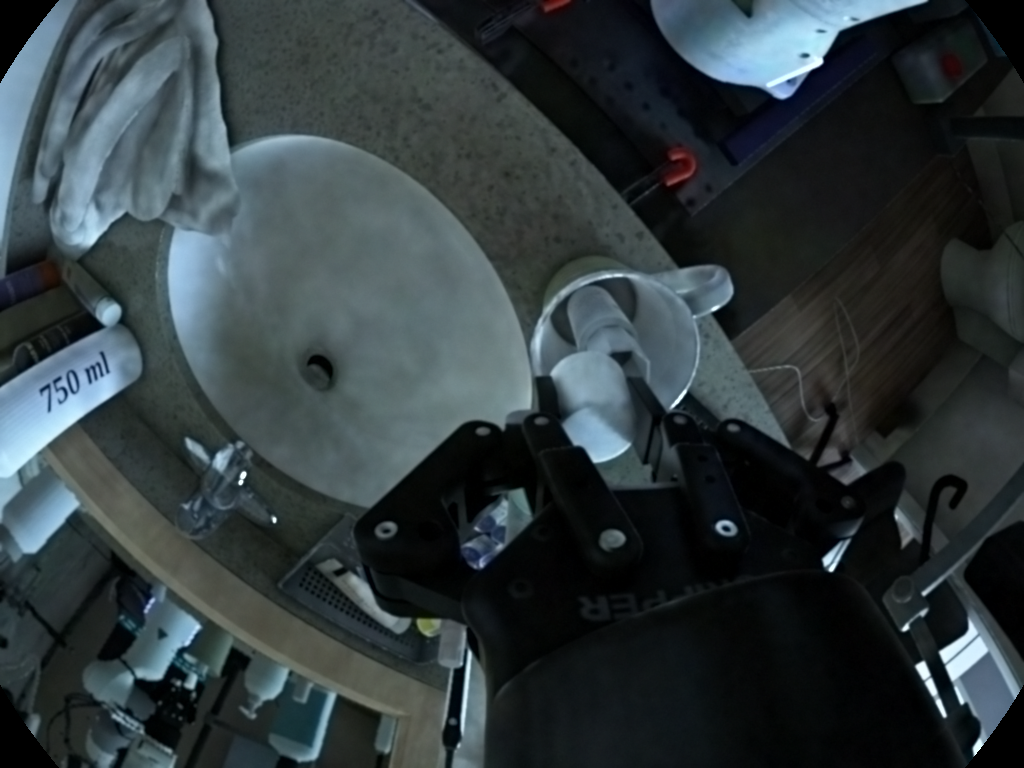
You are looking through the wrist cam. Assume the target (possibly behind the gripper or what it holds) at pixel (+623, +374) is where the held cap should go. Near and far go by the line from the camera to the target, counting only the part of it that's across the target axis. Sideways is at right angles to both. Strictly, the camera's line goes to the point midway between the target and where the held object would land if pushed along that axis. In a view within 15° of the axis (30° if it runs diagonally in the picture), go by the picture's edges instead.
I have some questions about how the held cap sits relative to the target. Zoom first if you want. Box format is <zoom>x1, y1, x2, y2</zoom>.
<zoom>450, 260, 690, 500</zoom>
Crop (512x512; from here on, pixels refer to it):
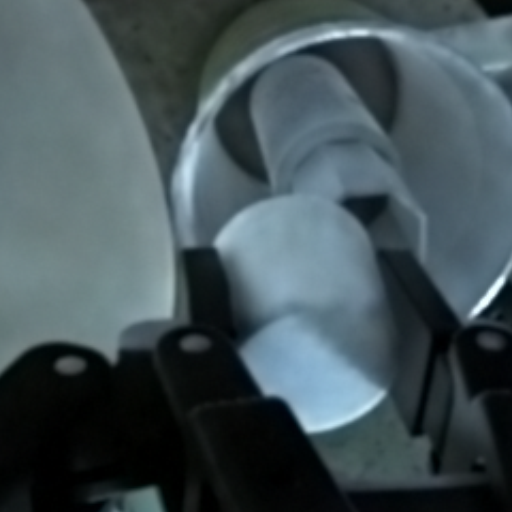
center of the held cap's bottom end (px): (289, 261)
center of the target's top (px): (369, 243)
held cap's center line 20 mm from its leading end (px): (302, 322)
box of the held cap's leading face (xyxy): [208, 191, 369, 324]
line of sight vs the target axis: 28 degrees
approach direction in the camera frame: [0.03, -0.44, 0.90]
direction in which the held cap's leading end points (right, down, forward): [0.02, -0.58, 0.81]
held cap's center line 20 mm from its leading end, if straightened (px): (302, 308)
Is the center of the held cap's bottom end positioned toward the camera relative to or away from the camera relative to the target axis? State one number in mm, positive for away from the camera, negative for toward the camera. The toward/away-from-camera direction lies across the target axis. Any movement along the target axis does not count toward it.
-10.8
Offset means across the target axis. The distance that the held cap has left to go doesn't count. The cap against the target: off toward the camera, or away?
toward the camera
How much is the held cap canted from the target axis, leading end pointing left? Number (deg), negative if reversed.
-3
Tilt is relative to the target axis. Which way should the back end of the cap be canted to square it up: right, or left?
It should be canted right.
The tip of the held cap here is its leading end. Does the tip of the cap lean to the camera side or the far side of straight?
It leans to the camera side, by 9°.
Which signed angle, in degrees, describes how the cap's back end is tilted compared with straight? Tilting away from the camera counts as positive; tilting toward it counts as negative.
+9°
